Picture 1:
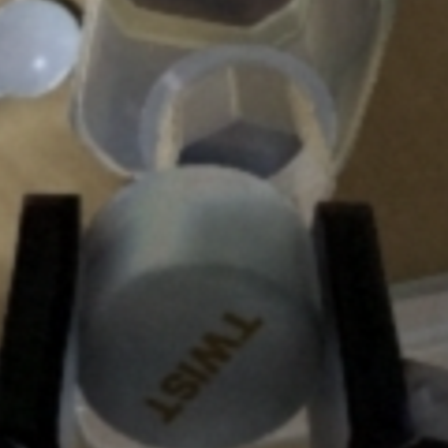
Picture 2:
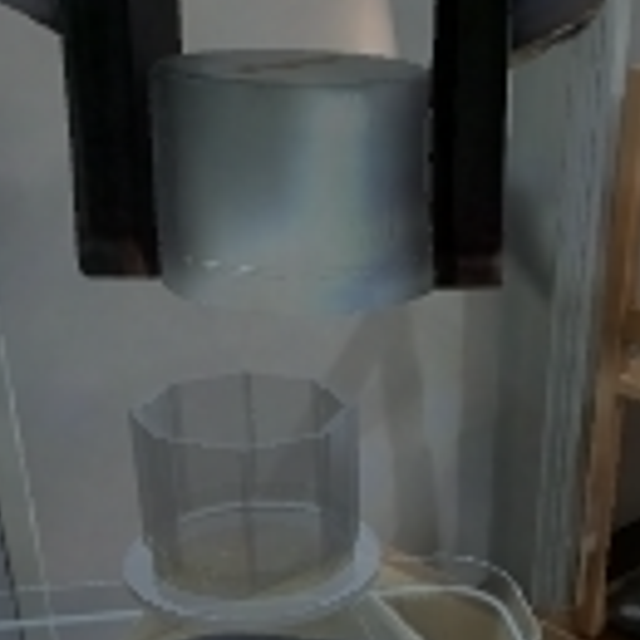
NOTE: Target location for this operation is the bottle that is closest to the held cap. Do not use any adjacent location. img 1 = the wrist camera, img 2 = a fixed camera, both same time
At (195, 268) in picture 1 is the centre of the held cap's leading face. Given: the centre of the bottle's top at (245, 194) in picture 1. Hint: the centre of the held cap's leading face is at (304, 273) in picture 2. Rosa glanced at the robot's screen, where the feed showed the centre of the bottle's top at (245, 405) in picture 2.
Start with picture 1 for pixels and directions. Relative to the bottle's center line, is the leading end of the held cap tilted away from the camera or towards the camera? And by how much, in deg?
away, 0.5 deg
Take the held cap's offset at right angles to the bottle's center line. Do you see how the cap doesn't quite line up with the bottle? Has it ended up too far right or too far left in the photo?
It's ended up too far left.
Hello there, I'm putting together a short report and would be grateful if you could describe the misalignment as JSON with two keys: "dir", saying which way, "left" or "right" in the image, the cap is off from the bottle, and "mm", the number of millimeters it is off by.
{"dir": "left", "mm": 8}
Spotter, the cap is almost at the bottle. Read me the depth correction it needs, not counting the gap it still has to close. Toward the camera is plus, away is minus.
+3 mm
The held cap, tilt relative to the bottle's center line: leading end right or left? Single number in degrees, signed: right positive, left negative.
0.0
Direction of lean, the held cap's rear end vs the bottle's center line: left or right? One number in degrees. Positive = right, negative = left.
0.0
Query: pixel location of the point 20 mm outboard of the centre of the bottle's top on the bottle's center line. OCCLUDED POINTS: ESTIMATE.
(253, 269)
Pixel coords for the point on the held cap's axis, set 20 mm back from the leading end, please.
(197, 359)
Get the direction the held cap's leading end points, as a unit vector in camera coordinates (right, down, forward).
[0.06, -0.30, 0.95]
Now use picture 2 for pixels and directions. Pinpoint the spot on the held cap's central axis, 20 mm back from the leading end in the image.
(297, 81)
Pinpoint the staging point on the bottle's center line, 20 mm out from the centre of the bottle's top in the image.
(233, 232)
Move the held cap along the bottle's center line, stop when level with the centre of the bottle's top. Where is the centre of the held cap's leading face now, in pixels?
(309, 397)
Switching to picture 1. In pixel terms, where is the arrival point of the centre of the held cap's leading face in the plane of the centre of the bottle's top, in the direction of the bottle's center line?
(194, 213)
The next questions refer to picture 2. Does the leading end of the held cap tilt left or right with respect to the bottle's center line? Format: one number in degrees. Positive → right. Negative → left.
0.0
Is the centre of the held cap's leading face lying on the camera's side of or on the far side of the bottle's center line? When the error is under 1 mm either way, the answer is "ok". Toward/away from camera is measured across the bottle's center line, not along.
far side
